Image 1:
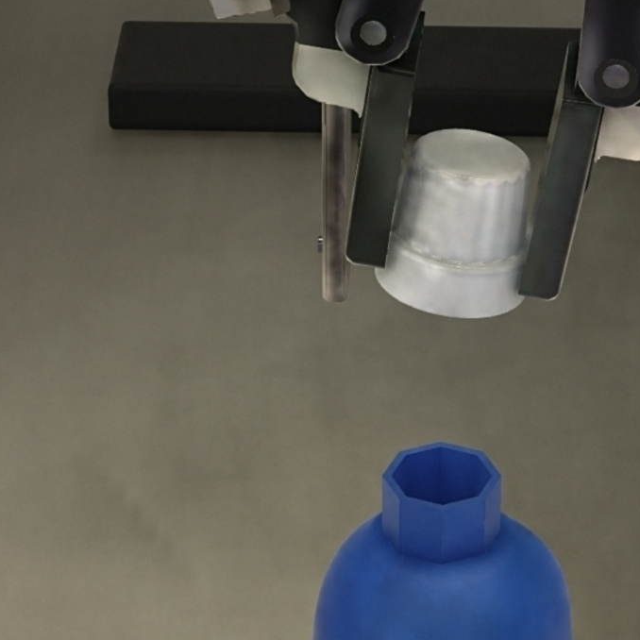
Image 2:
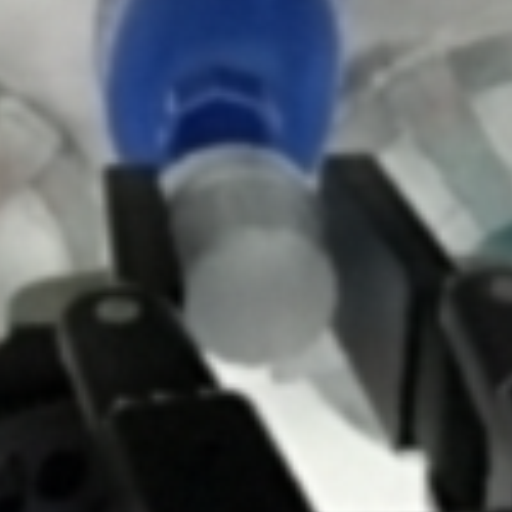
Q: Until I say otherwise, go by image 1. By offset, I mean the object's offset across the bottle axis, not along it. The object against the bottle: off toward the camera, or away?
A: away
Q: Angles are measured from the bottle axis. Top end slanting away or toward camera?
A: away
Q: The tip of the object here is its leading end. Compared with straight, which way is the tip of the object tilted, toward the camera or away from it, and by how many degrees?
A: Toward the camera, 4°
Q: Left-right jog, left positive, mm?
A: 1 mm
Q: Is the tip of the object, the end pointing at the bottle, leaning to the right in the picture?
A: No
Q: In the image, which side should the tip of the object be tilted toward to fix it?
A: Right
